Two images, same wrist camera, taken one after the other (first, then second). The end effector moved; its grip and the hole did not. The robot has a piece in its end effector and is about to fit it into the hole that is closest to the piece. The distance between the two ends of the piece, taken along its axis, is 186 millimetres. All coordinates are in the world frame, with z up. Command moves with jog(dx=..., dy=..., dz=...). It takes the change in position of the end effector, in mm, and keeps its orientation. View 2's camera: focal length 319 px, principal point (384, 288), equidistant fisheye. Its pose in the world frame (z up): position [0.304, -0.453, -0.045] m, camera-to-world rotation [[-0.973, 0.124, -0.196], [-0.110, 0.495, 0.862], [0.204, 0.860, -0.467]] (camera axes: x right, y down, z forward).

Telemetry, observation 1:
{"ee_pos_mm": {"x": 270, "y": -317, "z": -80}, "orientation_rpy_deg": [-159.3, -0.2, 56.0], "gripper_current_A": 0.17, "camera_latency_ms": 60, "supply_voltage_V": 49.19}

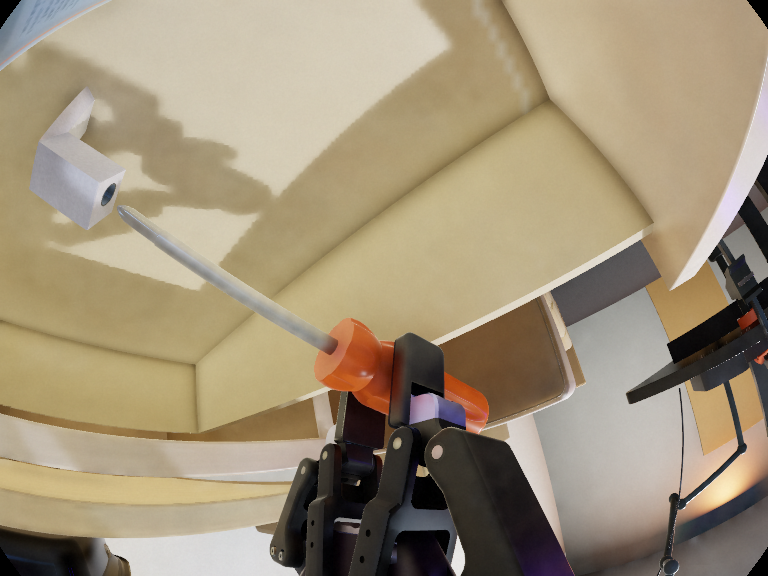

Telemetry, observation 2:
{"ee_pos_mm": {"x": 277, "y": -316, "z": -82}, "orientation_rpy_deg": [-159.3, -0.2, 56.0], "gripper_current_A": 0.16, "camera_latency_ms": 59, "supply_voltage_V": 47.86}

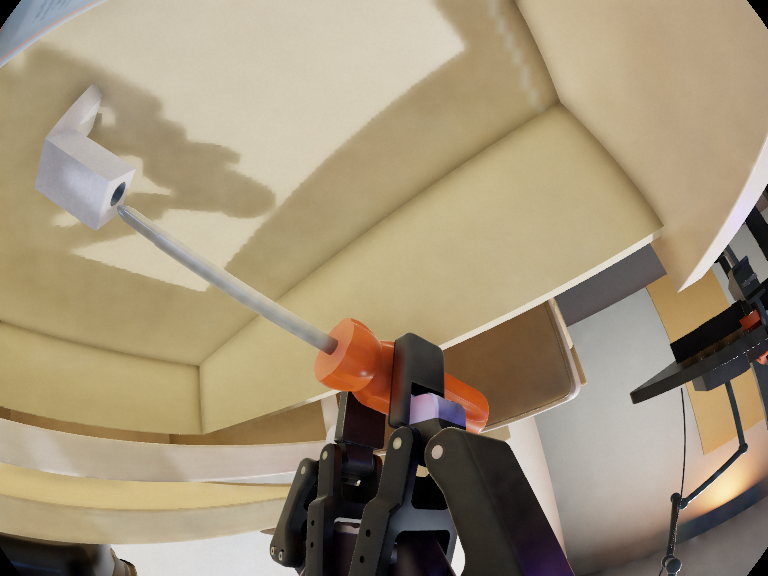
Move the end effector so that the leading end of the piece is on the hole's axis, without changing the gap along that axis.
jog(dx=-2, dy=0, dz=-4)

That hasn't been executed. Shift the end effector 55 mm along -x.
jog(dx=-55, dy=0, dz=0)

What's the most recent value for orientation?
[-159.3, -0.2, 56.0]

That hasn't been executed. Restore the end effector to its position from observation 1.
jog(dx=-7, dy=-1, dz=2)
